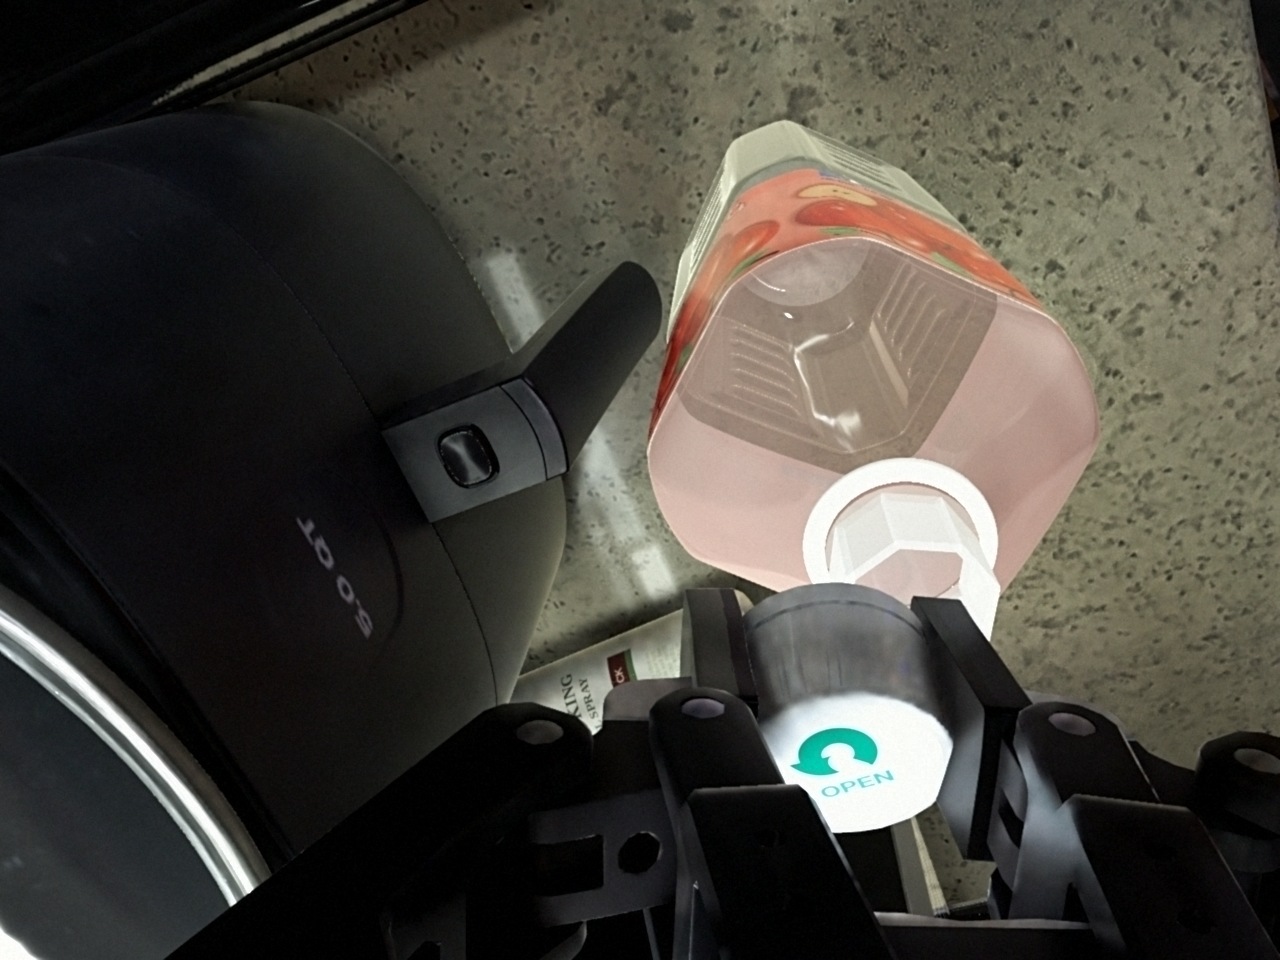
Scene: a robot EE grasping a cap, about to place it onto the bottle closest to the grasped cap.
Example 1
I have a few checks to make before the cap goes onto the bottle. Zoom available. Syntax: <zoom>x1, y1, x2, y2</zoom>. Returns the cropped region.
<zoom>510, 370, 1050, 910</zoom>
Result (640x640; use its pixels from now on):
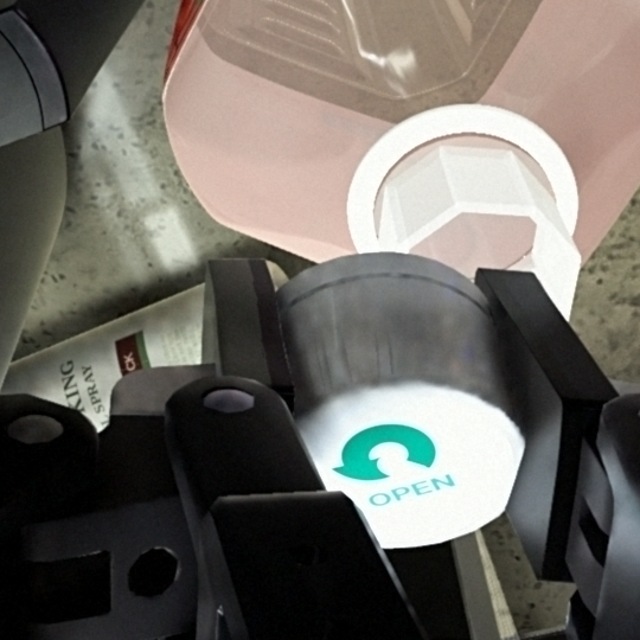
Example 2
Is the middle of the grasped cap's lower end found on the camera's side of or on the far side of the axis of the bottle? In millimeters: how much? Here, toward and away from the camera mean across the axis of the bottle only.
far side, 0.8 mm
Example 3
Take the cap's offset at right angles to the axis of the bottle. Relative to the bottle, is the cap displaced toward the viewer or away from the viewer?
Away from the viewer
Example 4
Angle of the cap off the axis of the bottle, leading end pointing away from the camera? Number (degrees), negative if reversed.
-12
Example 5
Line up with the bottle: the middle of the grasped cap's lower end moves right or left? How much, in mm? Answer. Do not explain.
right, 15.6 mm
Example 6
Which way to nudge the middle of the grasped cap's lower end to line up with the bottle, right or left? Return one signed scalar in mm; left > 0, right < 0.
-15.6
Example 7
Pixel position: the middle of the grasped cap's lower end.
(372, 342)
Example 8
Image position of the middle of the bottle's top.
(484, 284)
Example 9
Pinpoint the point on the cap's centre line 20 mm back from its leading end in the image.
(392, 467)
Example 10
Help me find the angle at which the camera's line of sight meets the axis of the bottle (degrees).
32°
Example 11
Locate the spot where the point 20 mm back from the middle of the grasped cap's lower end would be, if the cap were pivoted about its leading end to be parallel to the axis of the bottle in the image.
(389, 439)
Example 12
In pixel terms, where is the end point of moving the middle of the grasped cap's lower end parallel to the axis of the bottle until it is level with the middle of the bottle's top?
(368, 314)
